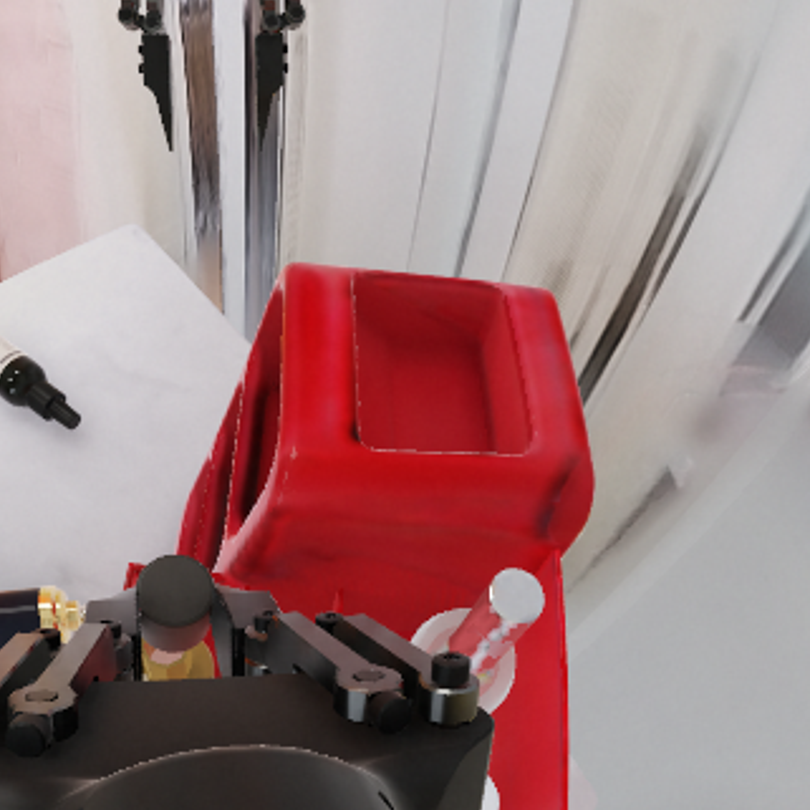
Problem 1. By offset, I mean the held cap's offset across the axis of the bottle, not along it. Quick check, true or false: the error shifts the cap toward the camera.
True
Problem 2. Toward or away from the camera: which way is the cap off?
Toward the camera
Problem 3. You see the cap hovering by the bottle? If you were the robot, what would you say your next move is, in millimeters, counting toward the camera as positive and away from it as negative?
-5.4 mm
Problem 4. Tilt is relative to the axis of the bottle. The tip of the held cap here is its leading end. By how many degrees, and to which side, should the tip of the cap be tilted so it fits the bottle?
4° to the right
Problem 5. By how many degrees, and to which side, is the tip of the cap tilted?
4° to the left
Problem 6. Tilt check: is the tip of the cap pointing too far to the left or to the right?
left
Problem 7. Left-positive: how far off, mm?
-3.8 mm
